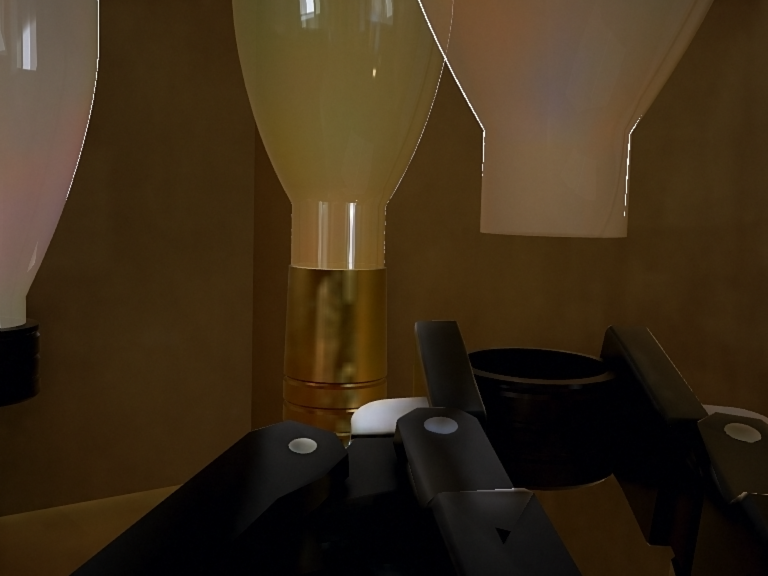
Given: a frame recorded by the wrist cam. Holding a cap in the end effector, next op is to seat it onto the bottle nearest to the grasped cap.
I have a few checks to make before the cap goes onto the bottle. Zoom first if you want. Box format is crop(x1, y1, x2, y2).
crop(350, 130, 760, 540)
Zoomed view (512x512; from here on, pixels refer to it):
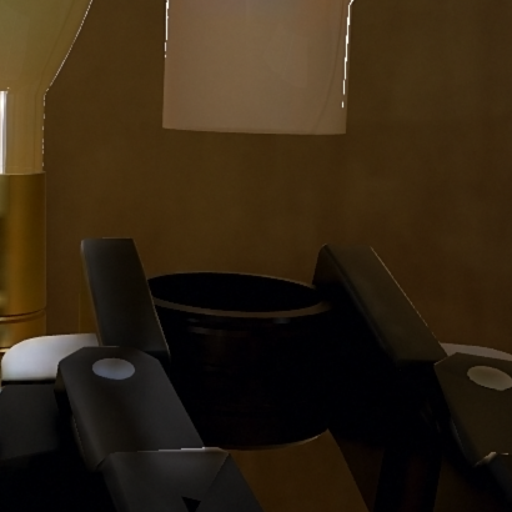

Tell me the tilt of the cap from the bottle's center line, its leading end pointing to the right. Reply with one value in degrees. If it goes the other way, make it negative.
0.7

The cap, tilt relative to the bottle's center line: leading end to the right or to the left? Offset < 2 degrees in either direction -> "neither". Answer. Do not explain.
neither

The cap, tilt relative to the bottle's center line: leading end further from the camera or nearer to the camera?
nearer

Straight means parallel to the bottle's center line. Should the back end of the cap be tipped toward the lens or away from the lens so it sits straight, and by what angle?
Toward the lens, 2.2°

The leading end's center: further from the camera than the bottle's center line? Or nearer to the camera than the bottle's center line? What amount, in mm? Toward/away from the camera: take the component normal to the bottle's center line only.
Can't tell exactly from this view: somewhere between 7.0 mm nearer and 15.0 mm further. I'd look again from closer, or from another side.

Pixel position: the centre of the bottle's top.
[252, 130]

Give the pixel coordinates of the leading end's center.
[230, 290]

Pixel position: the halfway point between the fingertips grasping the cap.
[219, 304]

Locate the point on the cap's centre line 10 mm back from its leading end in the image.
[226, 360]

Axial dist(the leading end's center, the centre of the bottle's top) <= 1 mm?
no

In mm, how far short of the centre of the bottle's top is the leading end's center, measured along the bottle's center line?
22.5 mm

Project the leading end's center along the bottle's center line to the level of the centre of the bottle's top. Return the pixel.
[237, 129]
